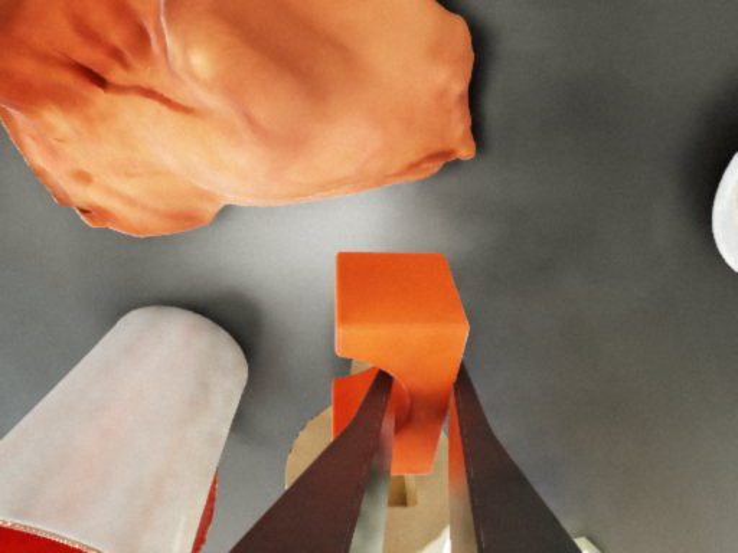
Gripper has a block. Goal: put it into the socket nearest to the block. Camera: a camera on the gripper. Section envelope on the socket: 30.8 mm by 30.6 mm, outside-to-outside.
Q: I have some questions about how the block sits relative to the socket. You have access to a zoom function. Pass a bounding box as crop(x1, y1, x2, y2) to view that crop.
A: crop(120, 143, 530, 553)
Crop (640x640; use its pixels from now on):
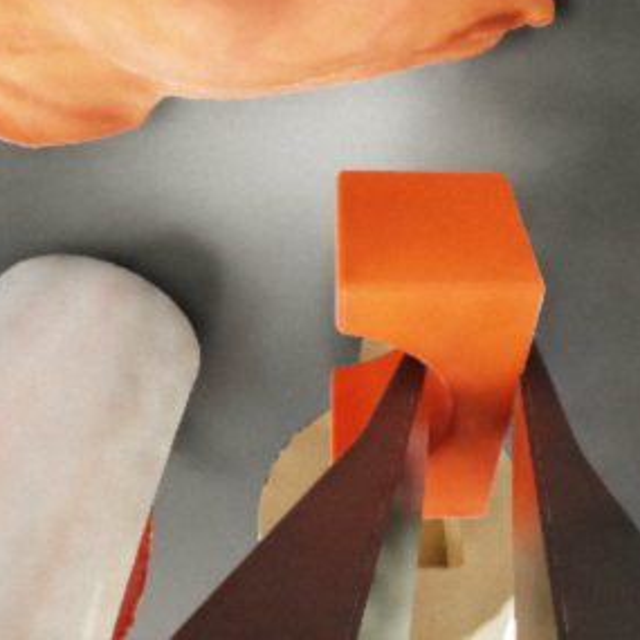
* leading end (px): (403, 453)
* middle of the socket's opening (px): (395, 506)
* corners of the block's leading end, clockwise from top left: (331, 395), (463, 394), (485, 519), (330, 523)
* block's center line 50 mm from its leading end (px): (426, 270)
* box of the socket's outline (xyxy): [332, 451, 465, 569]
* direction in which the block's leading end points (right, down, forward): [-0.06, 0.80, 0.60]
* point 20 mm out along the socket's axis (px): (400, 458)
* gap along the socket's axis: 37.7 mm
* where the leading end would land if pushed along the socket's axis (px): (393, 548)
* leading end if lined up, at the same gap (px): (405, 409)
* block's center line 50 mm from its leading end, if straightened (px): (422, 269)

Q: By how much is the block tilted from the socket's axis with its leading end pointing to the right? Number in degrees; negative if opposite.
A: -1

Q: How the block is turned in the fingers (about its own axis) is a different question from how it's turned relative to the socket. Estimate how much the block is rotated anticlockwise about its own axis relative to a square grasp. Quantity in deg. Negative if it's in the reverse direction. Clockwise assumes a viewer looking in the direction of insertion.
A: 11

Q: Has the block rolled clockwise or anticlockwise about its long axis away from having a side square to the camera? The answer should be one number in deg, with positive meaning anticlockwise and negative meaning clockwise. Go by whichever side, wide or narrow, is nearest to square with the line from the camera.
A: 11

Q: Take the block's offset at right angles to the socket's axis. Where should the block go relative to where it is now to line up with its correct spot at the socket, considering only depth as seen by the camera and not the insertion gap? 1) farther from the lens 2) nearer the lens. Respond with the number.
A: 1

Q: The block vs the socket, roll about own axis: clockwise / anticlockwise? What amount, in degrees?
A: anticlockwise, 1°
